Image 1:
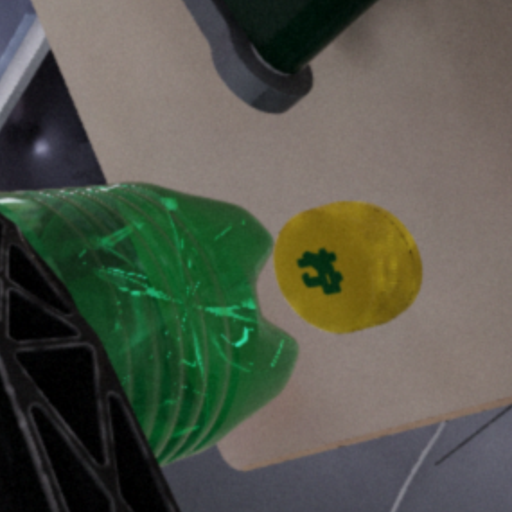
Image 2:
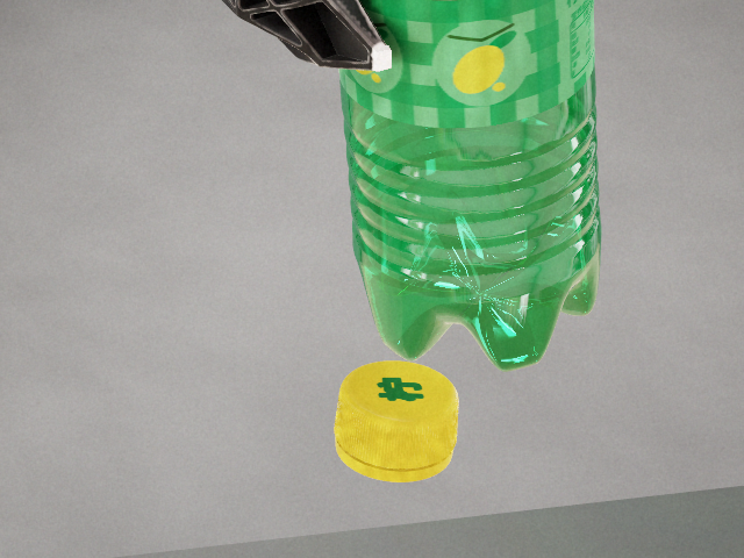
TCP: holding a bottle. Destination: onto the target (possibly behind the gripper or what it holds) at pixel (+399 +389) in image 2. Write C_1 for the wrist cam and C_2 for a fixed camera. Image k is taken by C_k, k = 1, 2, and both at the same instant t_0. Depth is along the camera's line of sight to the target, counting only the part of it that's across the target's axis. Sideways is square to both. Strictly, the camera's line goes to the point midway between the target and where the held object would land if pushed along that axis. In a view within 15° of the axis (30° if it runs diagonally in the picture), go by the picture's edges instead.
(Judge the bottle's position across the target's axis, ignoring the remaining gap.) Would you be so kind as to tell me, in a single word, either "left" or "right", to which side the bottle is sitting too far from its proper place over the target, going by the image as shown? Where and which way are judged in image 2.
right
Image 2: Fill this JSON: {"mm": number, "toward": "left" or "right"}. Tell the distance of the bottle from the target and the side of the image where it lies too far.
{"mm": 17.7, "toward": "right"}
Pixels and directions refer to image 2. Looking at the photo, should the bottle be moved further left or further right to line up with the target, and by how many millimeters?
Further left, 17.7 mm
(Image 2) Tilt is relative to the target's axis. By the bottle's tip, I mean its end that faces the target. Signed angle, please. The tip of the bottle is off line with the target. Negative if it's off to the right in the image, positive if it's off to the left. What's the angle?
-8.6°
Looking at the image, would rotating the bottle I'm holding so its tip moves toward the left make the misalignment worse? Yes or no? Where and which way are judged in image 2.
No
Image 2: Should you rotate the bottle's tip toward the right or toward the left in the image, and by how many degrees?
Toward the left, 8.6°
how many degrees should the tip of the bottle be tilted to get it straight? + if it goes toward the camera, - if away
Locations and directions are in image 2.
+3.4°
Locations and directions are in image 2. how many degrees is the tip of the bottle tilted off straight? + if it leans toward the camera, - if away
-3.4°
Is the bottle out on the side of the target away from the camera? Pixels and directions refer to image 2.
Yes
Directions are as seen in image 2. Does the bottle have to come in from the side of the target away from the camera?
Yes
